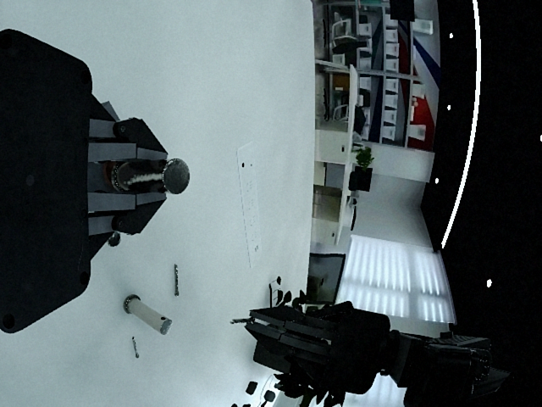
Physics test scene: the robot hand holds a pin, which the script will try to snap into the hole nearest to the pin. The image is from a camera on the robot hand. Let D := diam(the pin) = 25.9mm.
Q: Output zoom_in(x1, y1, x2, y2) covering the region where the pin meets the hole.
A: zoom_in(70, 120, 220, 270)
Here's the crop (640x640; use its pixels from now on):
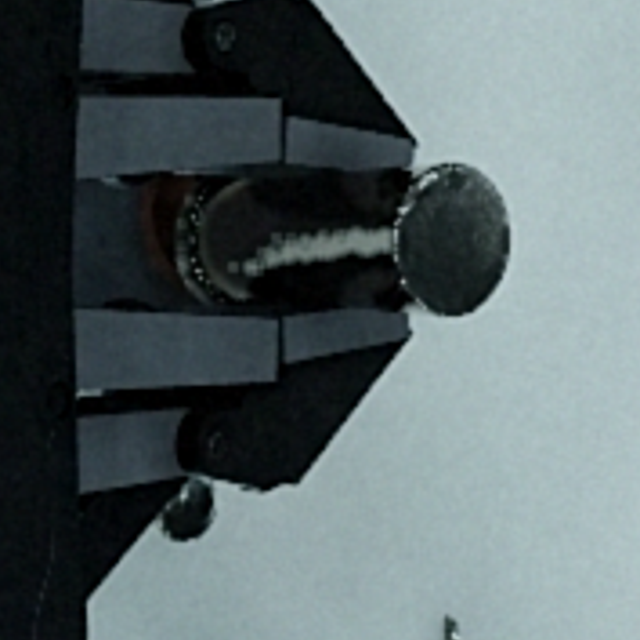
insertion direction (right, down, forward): [-0.92, -0.16, 0.37]
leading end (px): (236, 238)

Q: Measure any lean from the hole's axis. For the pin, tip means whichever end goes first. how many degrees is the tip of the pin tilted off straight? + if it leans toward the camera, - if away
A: -7°

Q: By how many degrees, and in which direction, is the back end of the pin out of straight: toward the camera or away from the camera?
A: 7°, toward the camera

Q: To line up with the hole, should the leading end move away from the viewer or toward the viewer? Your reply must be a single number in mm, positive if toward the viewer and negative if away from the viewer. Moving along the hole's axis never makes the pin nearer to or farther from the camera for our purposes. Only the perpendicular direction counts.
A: -2.4
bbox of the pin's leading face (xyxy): [171, 164, 296, 312]
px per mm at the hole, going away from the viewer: 4.3
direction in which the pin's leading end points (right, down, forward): [-0.87, -0.09, 0.48]
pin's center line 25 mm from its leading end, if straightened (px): (317, 252)
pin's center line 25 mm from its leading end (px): (303, 238)
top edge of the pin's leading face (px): (246, 164)

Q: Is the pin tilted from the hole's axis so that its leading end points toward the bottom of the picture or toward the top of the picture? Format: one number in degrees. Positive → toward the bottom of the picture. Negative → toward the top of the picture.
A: 4

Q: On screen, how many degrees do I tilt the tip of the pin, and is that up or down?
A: 4°, up

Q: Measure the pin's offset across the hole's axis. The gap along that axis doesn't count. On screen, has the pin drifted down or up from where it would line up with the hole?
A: Down

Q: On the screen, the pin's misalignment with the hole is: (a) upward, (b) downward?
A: (b) downward
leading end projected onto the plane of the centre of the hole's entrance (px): (200, 232)
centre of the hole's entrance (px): (214, 208)
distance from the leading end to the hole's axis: 5.3 mm
